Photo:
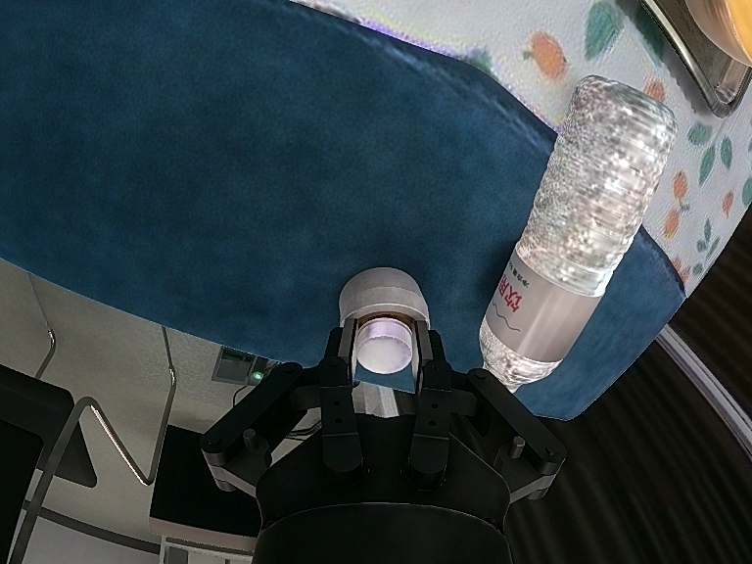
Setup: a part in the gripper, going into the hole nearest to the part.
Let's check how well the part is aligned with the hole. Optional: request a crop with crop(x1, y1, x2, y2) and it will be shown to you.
crop(330, 290, 460, 420)
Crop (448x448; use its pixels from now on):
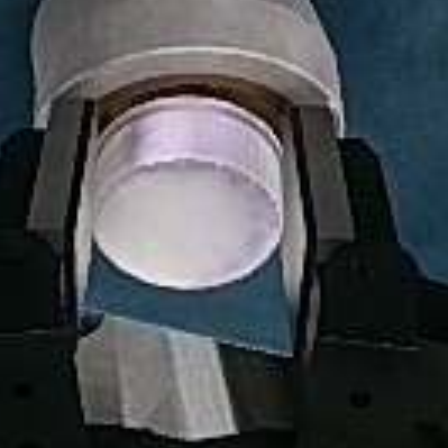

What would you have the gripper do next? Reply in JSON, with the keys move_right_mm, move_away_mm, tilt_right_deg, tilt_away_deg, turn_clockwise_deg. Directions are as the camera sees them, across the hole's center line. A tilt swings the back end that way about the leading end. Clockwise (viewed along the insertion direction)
{"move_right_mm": 0.3, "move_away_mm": 1.7, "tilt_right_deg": 3, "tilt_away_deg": 15, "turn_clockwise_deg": 0}

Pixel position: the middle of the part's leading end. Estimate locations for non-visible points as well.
[188, 168]

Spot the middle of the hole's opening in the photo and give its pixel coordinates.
[189, 143]

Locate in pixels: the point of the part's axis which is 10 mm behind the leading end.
[187, 211]

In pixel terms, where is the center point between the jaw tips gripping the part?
[189, 173]

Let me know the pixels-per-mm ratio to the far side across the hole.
3.3

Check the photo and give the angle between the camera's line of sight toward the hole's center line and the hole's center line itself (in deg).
57

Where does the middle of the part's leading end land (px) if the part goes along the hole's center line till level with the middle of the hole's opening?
[187, 137]

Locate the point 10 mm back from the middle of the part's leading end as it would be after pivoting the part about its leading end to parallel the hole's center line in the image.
[190, 221]
